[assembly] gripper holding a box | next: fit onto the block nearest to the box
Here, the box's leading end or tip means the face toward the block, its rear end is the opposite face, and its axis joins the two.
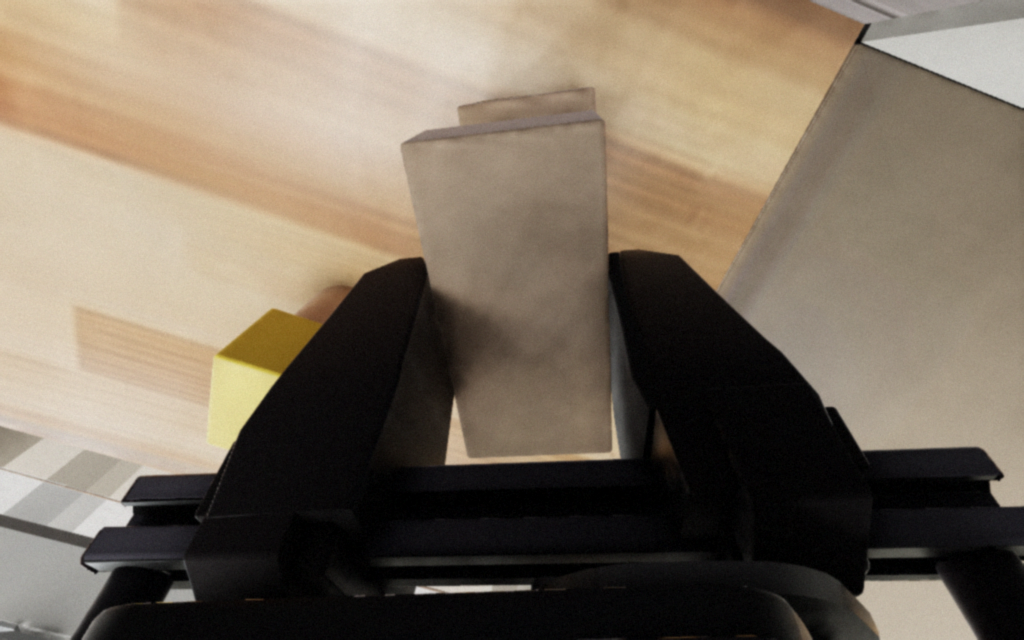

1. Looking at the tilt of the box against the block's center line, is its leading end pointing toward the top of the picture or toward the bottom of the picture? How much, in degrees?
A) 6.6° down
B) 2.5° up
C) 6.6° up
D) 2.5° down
B
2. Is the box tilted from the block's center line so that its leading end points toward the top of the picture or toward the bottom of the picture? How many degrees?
2.5° up
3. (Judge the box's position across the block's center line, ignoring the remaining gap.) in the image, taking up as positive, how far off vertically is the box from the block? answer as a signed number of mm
-18.0 mm
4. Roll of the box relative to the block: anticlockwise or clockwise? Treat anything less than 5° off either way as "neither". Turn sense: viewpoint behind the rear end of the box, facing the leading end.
neither
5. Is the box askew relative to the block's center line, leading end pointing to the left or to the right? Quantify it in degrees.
1.4° right
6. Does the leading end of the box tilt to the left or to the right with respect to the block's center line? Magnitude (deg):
1.4° right
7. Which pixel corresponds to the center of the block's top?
x=532, y=170
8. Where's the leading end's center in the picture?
x=526, y=285
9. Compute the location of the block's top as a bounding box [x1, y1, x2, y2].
[454, 85, 603, 243]
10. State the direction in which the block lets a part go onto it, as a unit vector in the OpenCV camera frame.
[0.04, -0.44, 0.90]
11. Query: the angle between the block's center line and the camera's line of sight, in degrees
8.3
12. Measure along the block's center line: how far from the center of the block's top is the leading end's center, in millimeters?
Hard to tell from nearly end-on: roughly 14 to 25 mm. A look from the side would settle it.
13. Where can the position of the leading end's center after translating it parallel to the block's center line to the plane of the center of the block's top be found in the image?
x=527, y=248
